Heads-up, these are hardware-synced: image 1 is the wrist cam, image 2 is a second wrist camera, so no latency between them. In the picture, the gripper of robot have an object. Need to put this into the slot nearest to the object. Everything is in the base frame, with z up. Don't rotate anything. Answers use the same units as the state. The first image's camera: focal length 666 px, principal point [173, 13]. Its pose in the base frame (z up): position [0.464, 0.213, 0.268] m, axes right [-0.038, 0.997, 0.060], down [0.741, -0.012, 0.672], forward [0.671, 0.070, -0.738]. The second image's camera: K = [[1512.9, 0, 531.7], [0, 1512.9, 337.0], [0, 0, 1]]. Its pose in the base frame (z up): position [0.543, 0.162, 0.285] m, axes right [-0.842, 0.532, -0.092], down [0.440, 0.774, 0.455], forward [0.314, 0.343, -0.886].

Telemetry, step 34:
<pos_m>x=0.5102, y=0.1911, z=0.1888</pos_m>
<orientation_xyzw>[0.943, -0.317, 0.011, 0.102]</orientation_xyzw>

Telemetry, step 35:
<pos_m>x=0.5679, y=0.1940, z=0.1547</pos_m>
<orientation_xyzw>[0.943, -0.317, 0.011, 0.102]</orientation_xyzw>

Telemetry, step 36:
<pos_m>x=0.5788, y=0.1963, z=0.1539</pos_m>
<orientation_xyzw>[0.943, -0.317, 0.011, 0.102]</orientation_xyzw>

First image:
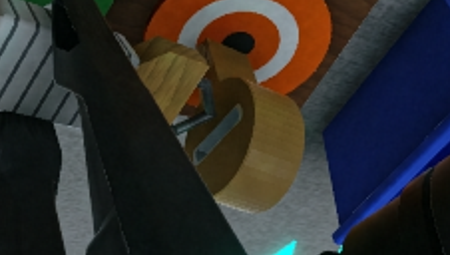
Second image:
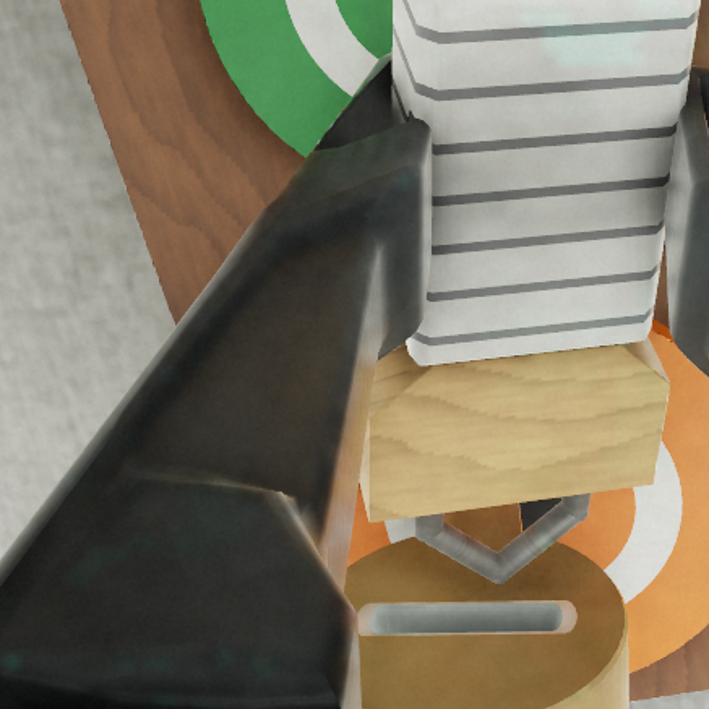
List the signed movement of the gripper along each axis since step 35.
x=0.0109, y=0.0023, z=-0.0008
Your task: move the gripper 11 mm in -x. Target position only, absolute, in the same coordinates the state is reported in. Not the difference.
x=0.5678, y=0.1963, z=0.1539
